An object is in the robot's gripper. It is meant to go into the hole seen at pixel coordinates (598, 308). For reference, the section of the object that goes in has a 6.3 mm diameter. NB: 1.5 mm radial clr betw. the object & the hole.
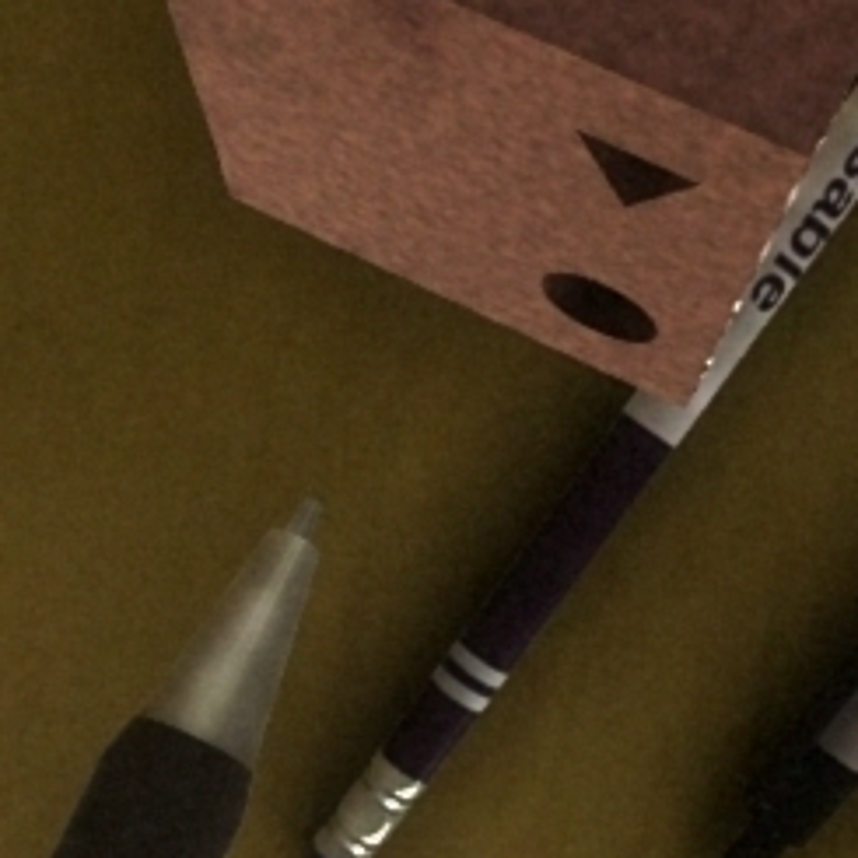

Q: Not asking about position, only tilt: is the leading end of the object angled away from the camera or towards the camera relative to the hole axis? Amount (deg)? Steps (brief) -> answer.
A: If it were straight, the object would be seen about 80° from end-on
It's seen about 71° from end-on
Its rear end leans 80 - 71 = 9° towards the camera, so its leading end points away from the camera
=> away, 9°
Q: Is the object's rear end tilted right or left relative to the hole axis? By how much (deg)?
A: right, 2°
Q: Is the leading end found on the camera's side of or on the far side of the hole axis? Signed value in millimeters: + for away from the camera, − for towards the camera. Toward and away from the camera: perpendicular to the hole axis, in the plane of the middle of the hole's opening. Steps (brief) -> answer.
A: Leading end at (313, 502), hole at (598, 308)
Gap along the axis ≈ 23.4 mm
Pushed straight in, it lands at (469, 209)
Its miss has a component of 27.5 px towards the camera
Scale that way ≈ 5.21 px/mm
Offset = 27.5 / 5.21 = 5.3 mm
=> -5.3
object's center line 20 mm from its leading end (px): (185, 766)
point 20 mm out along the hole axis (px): (475, 548)
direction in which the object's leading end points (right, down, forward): [0.41, -0.87, 0.27]
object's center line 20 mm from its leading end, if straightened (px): (174, 764)
